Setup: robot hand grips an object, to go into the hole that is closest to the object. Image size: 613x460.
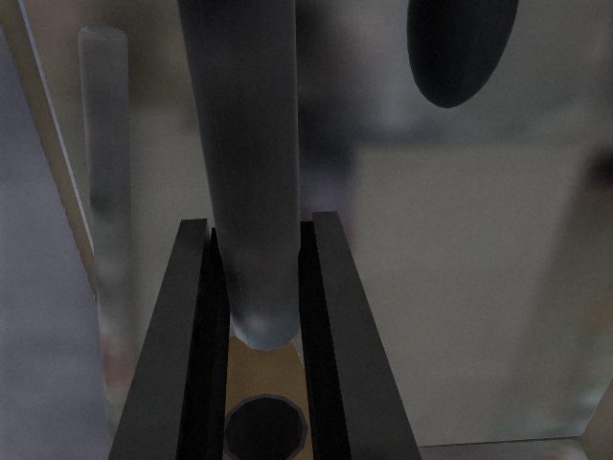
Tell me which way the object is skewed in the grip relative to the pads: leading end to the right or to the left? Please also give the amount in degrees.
0°

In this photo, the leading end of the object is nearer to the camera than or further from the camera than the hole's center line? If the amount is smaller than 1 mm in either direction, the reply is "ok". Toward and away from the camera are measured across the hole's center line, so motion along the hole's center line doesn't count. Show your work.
Leading end at (267, 325), hole at (264, 429)
Gap along the axis ≈ 32.2 mm
Pushed straight in, it lands at (275, 435)
Its miss has a component of 7.4 px nearer to the camera
Scale that way ≈ 4.26 px/mm
Offset = 7.4 / 4.26 = 1.7 mm
So: Nearer

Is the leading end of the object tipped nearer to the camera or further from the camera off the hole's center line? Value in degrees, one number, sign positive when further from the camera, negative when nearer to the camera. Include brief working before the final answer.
If it were straight, the object would be seen about 45° from end-on
It's seen about 37° from end-on
Its rear end leans 45 - 37 = 8° nearer to the camera, so its leading end points further from the camera
So: 8

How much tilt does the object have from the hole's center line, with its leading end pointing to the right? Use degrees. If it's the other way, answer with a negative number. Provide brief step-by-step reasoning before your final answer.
Leading end at (267, 325)
50 mm back along its center line: (239, 39)
If it were straight, that would be at (245, 19)
The difference has a component of 7.6 px to the left
At about 8.99 px/mm, that's 7.6 / 8.99 = 0.8 mm
Its rear end leans asin(0.8 / 50) = 1° that way, so its leading end points to the right
So: 1
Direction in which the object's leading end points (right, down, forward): [0.01, 0.73, 0.68]
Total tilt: 8°
